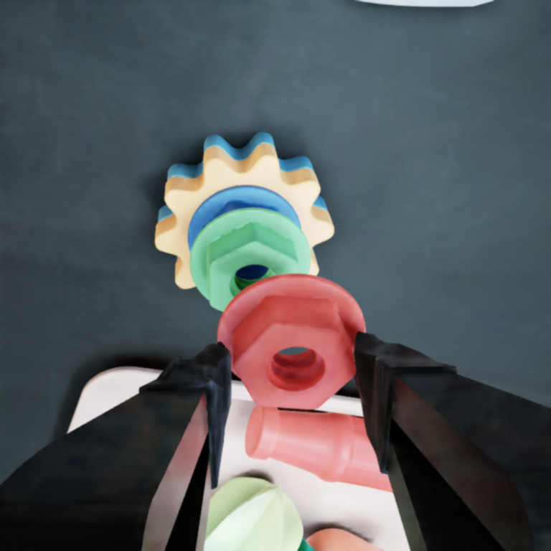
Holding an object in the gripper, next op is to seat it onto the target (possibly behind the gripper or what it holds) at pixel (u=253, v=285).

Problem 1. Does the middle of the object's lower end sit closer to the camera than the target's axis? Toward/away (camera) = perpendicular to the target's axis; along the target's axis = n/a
yes

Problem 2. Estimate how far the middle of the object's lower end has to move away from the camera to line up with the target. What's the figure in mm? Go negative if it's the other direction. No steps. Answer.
3

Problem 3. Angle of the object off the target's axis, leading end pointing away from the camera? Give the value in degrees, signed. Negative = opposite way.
0

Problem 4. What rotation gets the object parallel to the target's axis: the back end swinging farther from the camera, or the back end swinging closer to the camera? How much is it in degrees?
0°

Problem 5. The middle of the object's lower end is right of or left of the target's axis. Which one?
right

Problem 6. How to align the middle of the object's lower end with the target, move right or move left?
left

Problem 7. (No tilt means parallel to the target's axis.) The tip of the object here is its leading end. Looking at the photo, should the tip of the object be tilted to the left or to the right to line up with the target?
To the left.

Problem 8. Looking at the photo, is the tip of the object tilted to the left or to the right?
To the right.
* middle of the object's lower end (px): (291, 333)
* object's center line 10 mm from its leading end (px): (294, 361)
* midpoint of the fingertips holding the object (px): (289, 348)
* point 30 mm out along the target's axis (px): (262, 358)
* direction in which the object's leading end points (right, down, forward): [-0.05, -0.56, 0.83]
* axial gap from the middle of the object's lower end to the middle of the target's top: 26 mm
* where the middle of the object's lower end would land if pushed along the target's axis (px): (279, 272)
